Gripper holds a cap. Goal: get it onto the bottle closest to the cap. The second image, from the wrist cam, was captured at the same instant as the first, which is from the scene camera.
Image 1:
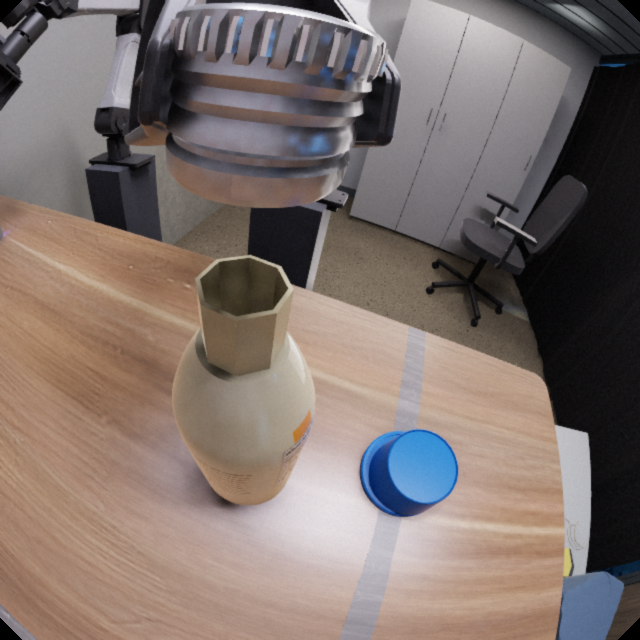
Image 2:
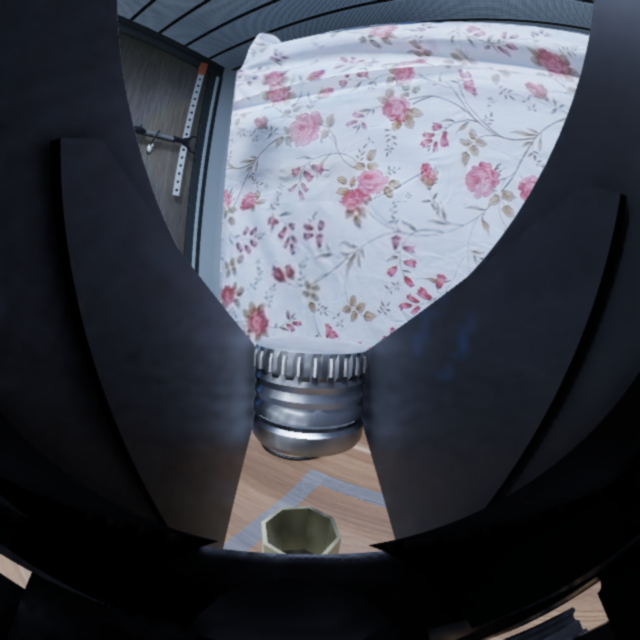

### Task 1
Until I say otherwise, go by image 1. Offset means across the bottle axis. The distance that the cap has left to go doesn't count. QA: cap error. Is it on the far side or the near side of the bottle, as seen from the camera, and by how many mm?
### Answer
Near side, 7.2 mm

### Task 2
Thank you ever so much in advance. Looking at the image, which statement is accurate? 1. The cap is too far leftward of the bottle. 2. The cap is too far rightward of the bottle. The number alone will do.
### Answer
2

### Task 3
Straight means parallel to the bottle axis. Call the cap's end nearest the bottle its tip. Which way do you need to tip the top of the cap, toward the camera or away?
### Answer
away

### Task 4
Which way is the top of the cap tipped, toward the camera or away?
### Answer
toward

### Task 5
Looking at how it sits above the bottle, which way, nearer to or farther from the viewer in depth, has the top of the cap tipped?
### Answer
Toward the viewer

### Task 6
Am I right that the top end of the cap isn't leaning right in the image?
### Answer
No
